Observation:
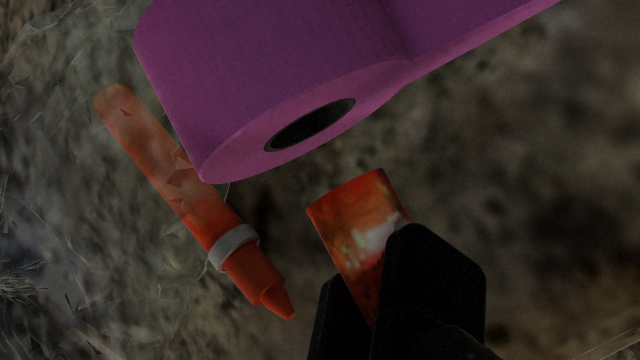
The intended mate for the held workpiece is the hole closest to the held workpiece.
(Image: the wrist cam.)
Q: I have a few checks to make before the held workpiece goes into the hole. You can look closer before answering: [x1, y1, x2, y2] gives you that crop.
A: [210, 10, 490, 290]
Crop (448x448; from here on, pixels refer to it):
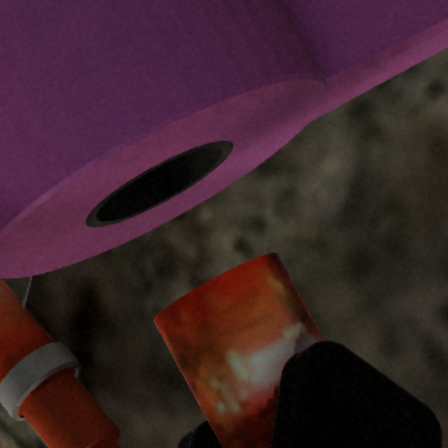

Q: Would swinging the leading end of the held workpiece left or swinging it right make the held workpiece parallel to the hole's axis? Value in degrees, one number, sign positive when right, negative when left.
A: -0.2

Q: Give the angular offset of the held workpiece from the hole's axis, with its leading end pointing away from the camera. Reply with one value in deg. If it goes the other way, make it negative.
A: 0.3

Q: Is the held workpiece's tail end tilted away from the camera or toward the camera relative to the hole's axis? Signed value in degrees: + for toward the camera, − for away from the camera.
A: 0.3
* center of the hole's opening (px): (159,185)
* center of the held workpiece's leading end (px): (215,287)
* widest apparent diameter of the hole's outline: 144 px
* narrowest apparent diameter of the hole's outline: 32 px
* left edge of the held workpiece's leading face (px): (153,321)
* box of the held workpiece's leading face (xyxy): [153, 252, 277, 321]
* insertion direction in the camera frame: [-0.47, -0.87, 0.15]
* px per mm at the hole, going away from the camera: 1.6
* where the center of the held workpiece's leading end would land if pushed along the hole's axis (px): (157,181)
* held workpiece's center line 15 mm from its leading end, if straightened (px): (270,387)
